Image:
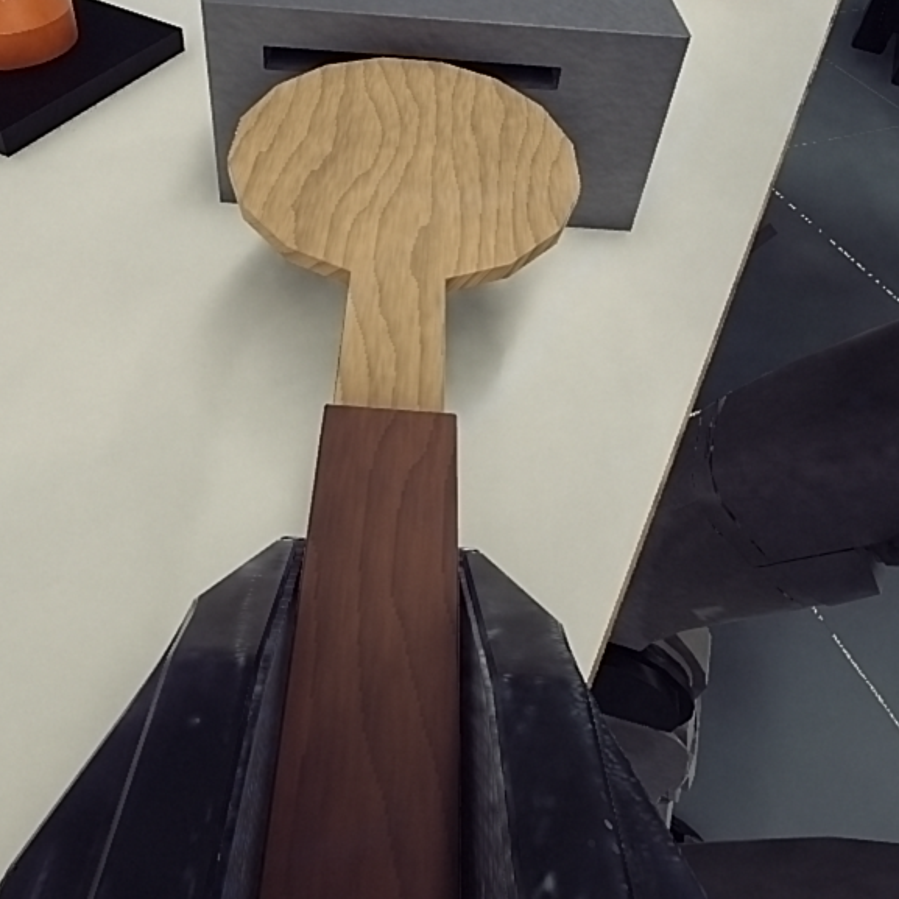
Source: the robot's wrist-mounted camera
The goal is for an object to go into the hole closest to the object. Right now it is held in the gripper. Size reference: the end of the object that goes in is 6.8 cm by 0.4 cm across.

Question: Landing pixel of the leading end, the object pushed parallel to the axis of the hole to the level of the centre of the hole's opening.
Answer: (412, 58)
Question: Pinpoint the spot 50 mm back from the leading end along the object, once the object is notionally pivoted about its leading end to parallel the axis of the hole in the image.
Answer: (404, 201)
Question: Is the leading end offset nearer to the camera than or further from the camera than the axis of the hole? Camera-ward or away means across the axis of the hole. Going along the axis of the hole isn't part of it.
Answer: nearer
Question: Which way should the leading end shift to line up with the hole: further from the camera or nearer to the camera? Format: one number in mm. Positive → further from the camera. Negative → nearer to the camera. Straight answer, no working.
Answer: 2.7
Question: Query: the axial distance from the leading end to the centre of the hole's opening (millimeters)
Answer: 3.9 mm
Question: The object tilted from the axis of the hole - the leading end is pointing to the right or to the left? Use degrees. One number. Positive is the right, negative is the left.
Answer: 0
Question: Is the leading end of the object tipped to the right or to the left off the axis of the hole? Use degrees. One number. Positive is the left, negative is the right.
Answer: 0
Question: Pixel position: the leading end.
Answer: (411, 66)
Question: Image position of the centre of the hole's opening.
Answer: (411, 68)
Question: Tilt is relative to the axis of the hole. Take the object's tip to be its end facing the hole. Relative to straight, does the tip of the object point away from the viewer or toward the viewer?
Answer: toward
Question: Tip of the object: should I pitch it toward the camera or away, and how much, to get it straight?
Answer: Away, 3°
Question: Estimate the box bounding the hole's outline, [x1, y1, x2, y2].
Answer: [262, 45, 562, 90]
